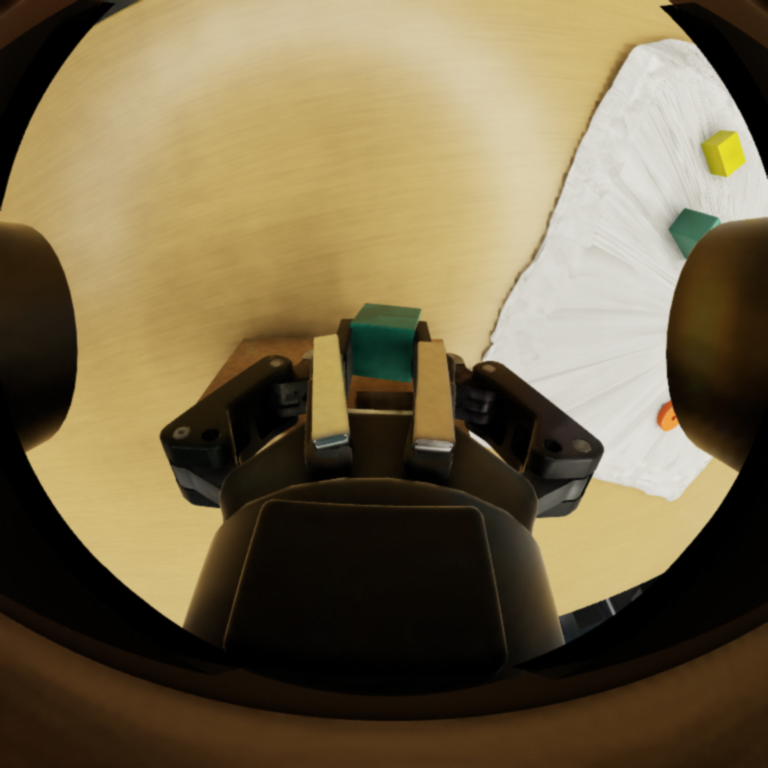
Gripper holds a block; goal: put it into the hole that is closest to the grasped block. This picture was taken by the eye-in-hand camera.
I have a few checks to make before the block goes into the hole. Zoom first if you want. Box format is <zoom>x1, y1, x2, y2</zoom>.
<zoom>270, 300, 460, 490</zoom>
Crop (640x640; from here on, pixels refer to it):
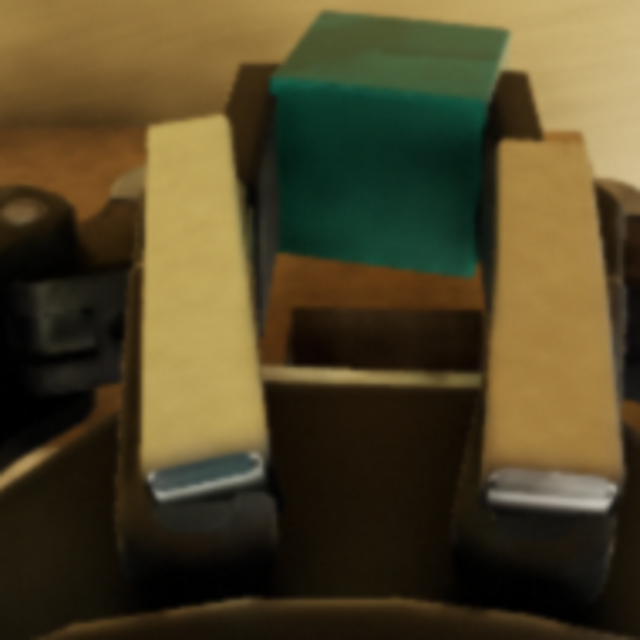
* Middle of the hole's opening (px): [386, 359]
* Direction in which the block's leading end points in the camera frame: [-0.02, 0.84, 0.53]
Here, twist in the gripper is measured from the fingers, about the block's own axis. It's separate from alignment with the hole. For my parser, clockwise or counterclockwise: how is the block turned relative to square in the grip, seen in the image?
clockwise
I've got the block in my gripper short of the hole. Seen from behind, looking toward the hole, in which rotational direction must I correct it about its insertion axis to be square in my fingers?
Counter-clockwise
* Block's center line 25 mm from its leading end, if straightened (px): [392, 65]
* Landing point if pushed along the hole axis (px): [389, 313]
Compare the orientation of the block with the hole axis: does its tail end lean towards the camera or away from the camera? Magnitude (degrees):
Towards, 1 degree
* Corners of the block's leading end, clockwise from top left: [319, 168], [499, 190], [473, 280], [271, 254]
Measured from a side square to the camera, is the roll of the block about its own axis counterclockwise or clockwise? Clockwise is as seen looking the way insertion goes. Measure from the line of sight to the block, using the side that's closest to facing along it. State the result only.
Clockwise
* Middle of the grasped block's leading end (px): [391, 220]
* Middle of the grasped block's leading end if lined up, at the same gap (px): [387, 263]
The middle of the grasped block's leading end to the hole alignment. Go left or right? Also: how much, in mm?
0 mm
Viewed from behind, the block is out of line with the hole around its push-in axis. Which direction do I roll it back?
Counterclockwise
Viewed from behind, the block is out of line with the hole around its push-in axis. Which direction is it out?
Clockwise
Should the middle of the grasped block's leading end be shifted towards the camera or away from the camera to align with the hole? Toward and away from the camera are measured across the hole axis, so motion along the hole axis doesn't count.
Towards
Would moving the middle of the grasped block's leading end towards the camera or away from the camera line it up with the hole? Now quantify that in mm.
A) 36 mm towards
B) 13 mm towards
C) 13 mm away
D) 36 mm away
B
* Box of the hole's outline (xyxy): [277, 307, 493, 417]
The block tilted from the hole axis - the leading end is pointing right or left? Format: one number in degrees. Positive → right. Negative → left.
-1
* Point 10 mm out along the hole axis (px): [386, 301]
